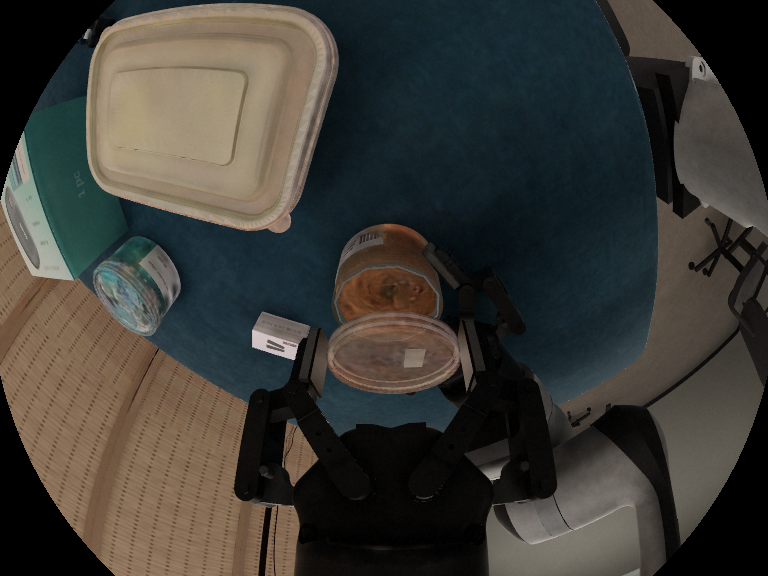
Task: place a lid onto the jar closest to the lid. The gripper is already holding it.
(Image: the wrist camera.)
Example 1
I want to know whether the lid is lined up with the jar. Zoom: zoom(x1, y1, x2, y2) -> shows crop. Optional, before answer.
zoom(240, 210, 480, 450)
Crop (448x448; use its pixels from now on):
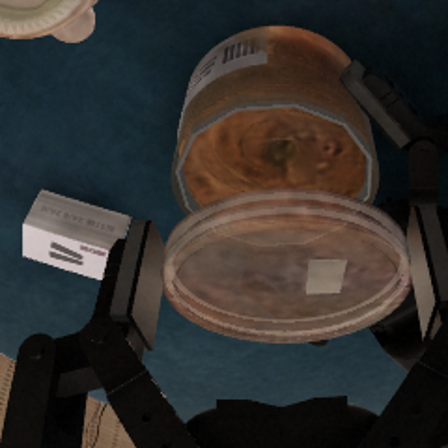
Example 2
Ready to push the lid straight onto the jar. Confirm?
Not yet. Swing the lid's rear end 5° toward the camera, pivoting on its leading end. Shift the lid 3.8 mm left and 5.0 mm toward the camera. Then push it straight on.
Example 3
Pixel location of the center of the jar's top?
(275, 184)
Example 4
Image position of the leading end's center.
(286, 266)
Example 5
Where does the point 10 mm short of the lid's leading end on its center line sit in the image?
(286, 291)
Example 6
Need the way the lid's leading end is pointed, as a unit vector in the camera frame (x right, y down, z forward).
[0.01, -0.70, 0.71]
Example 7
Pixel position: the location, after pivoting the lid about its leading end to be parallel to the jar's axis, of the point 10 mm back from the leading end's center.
(287, 289)
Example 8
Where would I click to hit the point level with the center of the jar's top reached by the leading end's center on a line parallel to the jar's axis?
(284, 193)
